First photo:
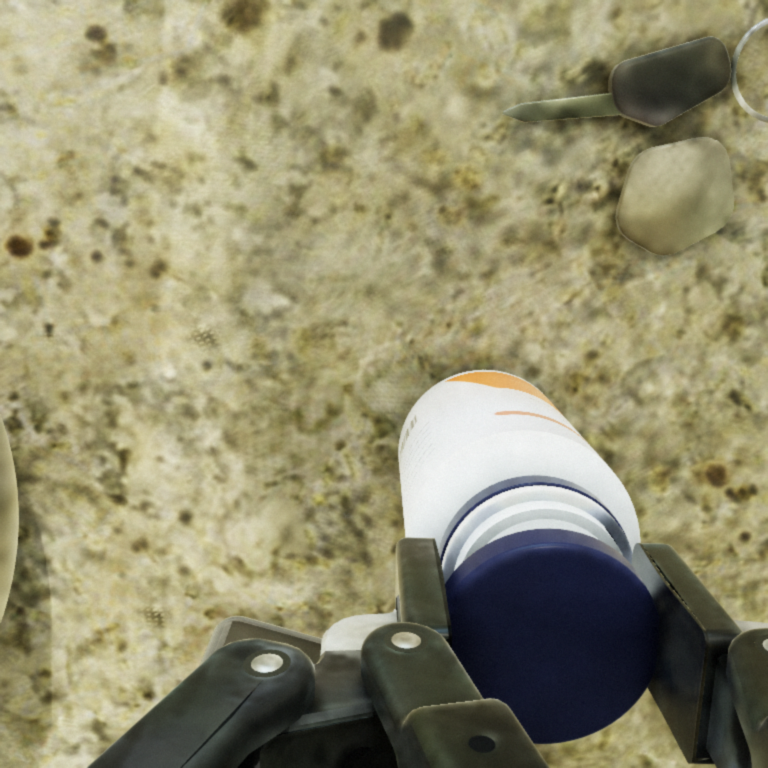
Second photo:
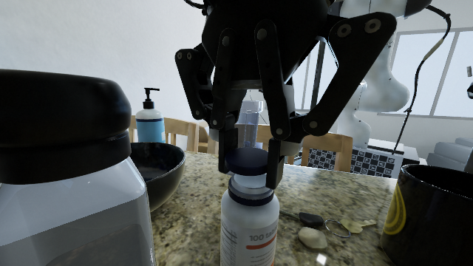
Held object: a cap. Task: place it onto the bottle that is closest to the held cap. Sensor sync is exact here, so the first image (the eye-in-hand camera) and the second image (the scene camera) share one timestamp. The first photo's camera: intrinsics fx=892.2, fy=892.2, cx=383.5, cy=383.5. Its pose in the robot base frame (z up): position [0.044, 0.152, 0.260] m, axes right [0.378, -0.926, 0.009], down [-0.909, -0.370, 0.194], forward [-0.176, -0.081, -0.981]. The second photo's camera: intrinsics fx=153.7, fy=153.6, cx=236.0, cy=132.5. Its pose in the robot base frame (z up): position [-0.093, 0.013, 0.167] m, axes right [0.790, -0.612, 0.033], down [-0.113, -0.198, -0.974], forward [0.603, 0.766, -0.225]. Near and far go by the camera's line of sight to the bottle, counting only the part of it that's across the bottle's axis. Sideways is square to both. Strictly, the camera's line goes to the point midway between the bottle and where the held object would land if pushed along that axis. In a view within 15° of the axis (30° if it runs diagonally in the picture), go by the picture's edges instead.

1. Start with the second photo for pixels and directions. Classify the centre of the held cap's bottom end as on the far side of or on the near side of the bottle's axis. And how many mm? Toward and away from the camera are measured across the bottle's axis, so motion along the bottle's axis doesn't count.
0.1 mm to the far side

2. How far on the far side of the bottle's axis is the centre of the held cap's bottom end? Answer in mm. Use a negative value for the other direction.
0.1

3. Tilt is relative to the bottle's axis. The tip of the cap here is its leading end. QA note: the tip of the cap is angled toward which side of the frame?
Right

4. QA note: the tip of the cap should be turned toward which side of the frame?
Left

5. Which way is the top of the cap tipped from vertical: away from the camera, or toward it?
toward
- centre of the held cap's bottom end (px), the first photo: (541, 628)
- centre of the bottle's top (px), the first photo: (542, 592)
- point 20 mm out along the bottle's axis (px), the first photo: (564, 642)
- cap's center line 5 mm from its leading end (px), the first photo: (546, 644)
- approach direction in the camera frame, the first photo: [-0.01, -0.19, 0.98]
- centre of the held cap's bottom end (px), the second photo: (248, 163)
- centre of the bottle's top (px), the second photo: (251, 177)
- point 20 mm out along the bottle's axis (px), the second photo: (252, 155)
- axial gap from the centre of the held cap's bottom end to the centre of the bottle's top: 13.0 mm
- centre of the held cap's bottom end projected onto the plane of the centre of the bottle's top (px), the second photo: (248, 177)
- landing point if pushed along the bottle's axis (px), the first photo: (529, 597)

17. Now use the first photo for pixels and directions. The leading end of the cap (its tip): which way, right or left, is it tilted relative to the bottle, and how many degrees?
Right, 2°

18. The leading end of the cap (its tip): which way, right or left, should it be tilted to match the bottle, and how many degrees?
Left, 2°
